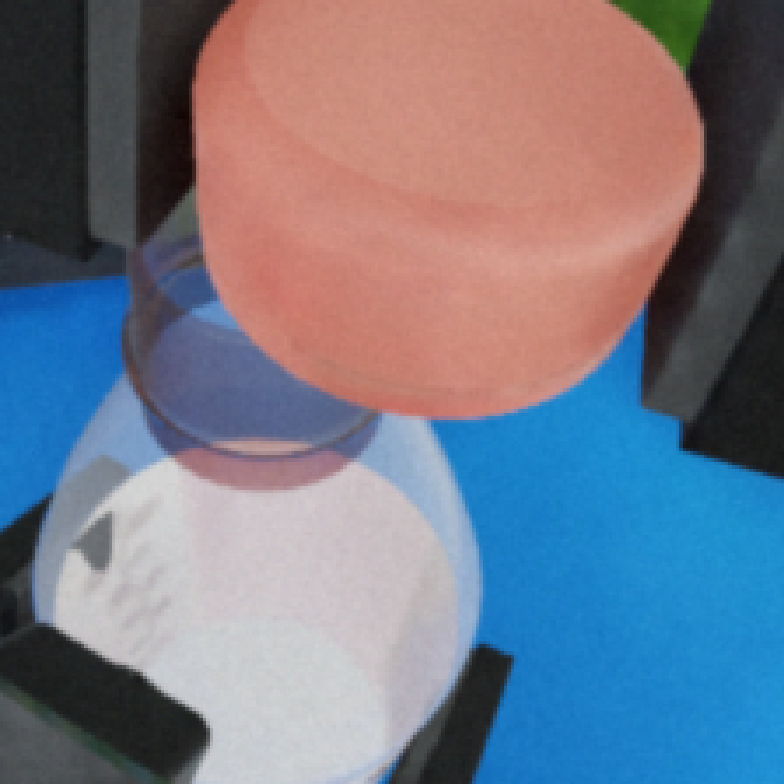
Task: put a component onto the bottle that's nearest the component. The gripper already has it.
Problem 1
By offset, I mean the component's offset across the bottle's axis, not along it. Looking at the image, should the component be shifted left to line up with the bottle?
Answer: Yes
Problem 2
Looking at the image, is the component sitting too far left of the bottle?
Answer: No
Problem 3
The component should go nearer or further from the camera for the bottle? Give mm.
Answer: Further, 13.6 mm.
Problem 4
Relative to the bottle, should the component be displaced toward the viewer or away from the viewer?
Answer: Away from the viewer
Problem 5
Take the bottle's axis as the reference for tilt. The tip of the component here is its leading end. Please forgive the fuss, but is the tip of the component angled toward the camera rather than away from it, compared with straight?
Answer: No
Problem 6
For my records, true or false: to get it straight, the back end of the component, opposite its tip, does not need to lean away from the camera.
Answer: False
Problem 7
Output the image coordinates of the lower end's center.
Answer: [424, 236]
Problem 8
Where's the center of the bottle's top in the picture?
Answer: [268, 236]
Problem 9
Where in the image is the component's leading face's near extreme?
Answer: [419, 424]
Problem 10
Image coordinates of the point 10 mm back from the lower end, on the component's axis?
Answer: [449, 120]
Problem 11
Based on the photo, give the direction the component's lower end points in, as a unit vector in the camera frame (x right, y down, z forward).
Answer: [-0.06, 0.68, 0.73]
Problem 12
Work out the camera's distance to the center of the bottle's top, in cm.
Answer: 8.2 cm
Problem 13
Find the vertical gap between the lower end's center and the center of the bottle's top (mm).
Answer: 15.2 mm
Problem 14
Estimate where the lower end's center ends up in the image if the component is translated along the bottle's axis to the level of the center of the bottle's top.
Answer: [395, 373]
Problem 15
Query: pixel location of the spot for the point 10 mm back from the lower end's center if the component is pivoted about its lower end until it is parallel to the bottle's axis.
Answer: [448, 117]
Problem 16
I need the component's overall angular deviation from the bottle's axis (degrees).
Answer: 2°
